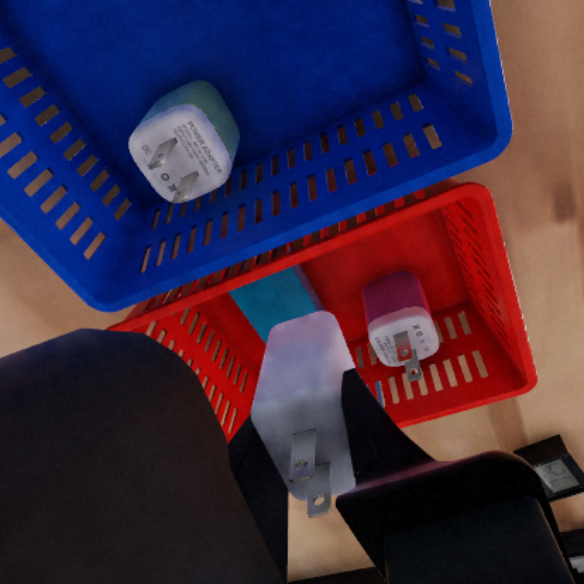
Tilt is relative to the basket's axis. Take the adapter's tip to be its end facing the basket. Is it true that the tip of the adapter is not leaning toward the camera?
Yes
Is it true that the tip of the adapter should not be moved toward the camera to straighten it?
No
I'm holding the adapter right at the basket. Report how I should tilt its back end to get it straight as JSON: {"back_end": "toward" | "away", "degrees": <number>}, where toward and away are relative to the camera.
{"back_end": "away", "degrees": 14}
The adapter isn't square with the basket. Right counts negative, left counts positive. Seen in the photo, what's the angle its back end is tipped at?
2°
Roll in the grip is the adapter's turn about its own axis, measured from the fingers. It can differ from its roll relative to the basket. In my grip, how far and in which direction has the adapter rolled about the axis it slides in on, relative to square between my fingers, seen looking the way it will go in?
5° clockwise
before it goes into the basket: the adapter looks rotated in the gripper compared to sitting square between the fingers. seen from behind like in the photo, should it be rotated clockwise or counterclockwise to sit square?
counterclockwise
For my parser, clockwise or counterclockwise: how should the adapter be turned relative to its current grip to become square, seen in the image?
counterclockwise
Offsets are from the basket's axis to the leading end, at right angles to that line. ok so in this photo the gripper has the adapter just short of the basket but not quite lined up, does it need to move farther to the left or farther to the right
farther to the right
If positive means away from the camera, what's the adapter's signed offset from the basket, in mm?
-16.4 mm
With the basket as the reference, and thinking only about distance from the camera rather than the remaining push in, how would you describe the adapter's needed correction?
Further from the camera
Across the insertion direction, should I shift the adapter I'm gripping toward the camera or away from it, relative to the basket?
I should shift it away from the camera.
